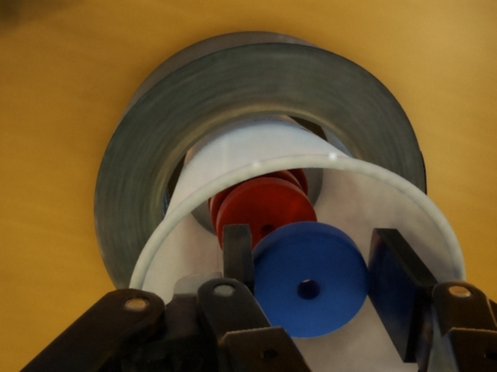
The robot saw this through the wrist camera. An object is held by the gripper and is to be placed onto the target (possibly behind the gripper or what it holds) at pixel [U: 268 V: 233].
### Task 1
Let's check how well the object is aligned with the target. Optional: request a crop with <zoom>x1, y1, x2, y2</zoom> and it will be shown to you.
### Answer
<zoom>190, 120, 410, 340</zoom>
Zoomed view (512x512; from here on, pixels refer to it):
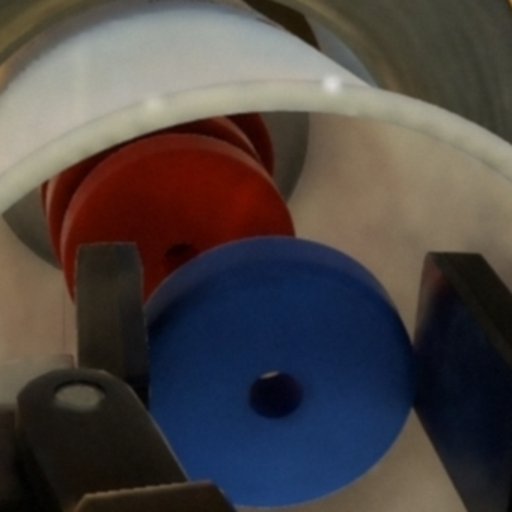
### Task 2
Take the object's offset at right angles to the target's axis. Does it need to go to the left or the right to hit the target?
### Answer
left
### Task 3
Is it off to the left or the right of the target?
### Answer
right
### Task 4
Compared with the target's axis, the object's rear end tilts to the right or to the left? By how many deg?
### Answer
Left, 4°
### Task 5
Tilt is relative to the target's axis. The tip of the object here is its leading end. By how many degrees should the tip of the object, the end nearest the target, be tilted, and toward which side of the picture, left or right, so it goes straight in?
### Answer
4° to the left
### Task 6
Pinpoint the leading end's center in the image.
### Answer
x=264, y=354
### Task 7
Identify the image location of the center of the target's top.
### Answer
x=183, y=263
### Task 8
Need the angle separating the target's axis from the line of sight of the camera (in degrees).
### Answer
28°
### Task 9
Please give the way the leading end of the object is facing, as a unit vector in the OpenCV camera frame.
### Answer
[-0.05, -0.39, 0.92]
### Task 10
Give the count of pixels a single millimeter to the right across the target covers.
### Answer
6.4
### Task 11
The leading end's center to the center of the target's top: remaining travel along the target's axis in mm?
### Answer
31.4 mm
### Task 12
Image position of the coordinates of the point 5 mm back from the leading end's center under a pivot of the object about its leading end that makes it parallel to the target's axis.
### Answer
x=272, y=374
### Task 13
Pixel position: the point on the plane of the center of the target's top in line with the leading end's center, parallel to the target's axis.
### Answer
x=221, y=252
